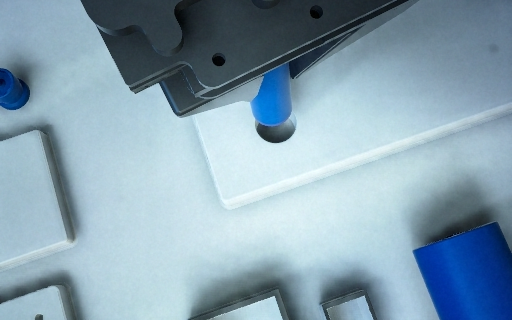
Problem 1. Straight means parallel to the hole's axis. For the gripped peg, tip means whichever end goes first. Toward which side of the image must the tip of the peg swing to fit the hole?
Left
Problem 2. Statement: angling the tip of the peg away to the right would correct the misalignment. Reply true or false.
false
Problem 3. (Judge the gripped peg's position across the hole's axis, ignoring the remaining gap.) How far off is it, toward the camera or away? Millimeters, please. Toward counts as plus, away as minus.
-3.7 mm
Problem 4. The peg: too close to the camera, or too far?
Too far
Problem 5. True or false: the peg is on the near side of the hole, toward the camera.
False
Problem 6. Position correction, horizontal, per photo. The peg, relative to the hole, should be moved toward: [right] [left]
Right
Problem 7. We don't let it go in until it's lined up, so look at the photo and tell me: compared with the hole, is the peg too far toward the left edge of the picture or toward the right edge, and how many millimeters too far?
Toward the left edge, 1.4 mm
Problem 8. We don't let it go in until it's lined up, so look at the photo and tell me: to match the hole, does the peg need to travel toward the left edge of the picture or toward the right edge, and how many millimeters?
Toward the right edge, 1.4 mm
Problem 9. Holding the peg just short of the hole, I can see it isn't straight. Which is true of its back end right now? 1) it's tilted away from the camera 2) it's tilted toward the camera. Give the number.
1
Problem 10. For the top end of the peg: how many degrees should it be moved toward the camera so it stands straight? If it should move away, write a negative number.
+7.1°
